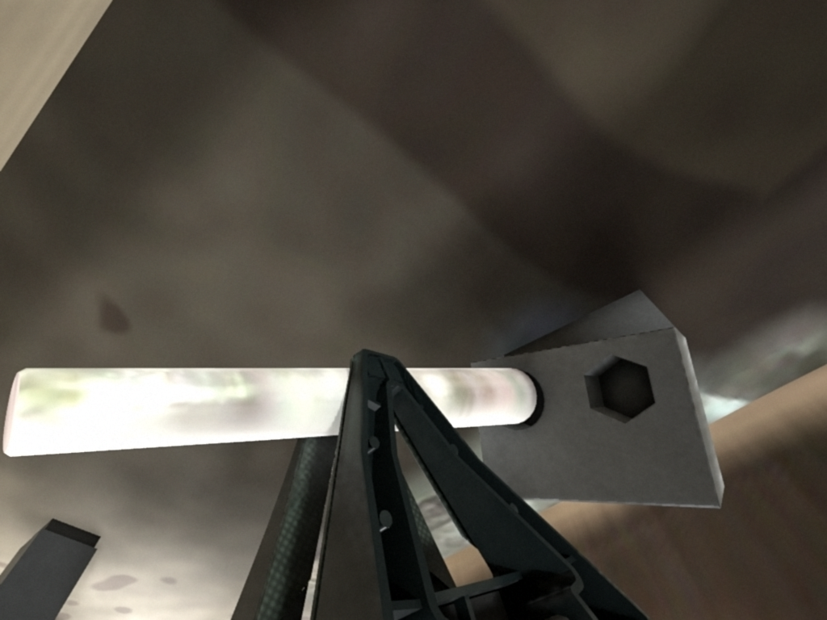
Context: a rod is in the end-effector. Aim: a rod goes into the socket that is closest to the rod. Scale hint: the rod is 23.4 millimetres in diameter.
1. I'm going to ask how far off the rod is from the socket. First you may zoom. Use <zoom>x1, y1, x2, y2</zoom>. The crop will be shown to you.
<zoom>410, 310, 580, 480</zoom>
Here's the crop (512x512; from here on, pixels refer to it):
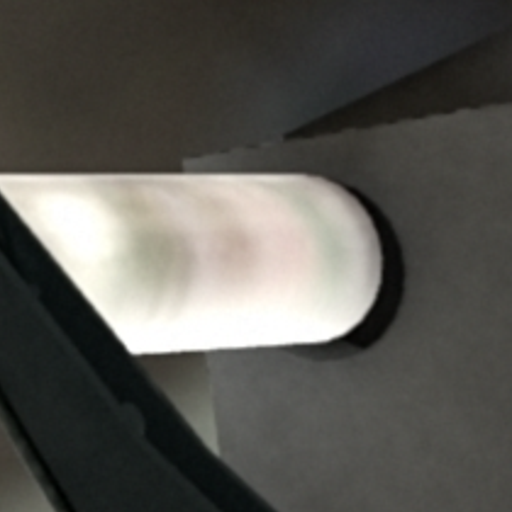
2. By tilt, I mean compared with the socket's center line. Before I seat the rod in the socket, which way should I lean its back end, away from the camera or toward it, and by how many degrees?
Toward the camera, by 3 degrees.
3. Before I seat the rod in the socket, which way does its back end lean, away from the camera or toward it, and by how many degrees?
Away from the camera, by 3 degrees.
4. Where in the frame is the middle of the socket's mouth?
(316, 268)
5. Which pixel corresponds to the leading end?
(306, 257)
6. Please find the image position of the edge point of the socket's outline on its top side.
(308, 177)
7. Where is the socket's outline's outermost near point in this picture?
(405, 265)
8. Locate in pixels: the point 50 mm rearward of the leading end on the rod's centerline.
(96, 263)
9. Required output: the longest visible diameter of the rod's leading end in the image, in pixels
167 px
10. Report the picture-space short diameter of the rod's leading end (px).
146 px
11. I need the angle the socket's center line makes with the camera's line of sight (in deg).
24 deg
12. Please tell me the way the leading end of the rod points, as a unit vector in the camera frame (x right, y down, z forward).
[0.66, 0.14, 0.74]
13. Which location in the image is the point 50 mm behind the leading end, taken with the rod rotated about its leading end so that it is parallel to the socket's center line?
(117, 261)
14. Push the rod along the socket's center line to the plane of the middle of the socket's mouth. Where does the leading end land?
(313, 257)
